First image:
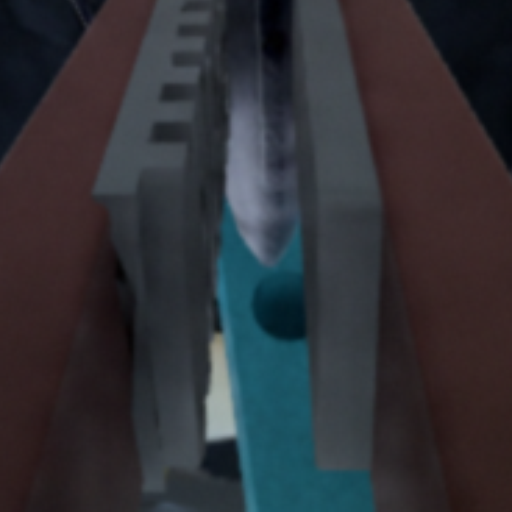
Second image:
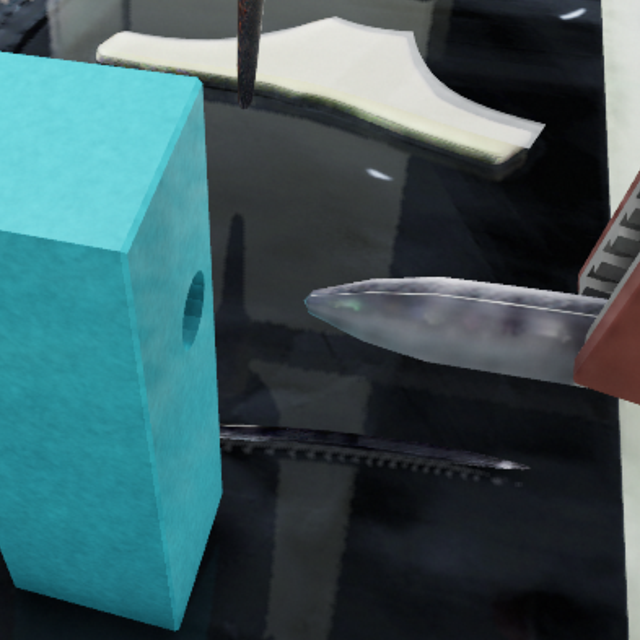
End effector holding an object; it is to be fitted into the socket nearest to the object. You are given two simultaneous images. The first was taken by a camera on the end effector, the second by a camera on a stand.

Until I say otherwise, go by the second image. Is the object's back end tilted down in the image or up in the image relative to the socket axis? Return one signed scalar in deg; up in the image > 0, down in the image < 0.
1
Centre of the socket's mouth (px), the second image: [193, 310]
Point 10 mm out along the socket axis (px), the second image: [267, 324]
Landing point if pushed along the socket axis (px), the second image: [198, 281]
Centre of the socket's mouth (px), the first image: [287, 304]
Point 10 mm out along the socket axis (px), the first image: [287, 261]

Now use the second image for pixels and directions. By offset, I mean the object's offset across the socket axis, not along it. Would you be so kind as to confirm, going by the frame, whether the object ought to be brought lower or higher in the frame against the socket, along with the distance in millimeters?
Lower, 4 mm

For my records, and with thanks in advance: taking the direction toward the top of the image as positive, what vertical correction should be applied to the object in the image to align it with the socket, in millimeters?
-4 mm
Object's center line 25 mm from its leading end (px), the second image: [505, 333]
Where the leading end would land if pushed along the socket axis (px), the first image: [270, 324]
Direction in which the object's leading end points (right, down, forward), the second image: [-0.95, -0.17, 0.27]
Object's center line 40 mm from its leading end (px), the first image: [262, 22]
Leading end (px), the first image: [270, 261]
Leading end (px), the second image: [303, 300]
